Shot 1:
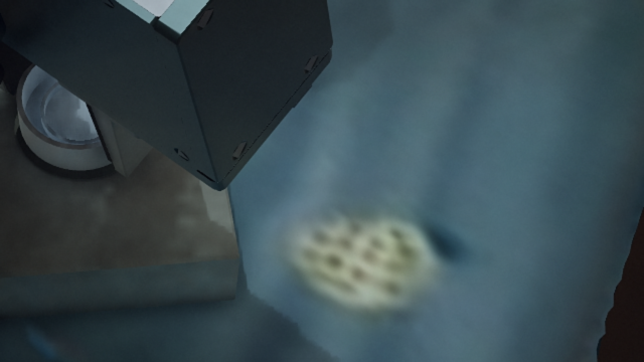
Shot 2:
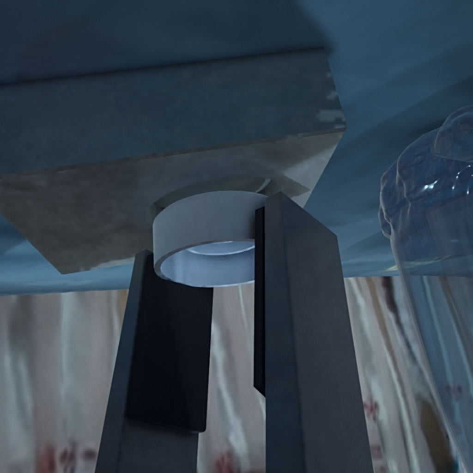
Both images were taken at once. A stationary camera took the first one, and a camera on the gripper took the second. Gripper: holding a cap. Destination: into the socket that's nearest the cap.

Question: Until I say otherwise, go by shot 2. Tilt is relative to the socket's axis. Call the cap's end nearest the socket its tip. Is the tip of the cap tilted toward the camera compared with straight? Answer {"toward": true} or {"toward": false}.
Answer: {"toward": false}

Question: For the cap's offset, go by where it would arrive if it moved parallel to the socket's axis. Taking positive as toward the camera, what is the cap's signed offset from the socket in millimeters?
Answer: -0.6 mm

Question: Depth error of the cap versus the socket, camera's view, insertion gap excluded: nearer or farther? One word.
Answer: farther

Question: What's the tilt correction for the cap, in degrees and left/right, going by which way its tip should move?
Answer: 6° left

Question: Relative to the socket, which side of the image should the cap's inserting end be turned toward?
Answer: Left
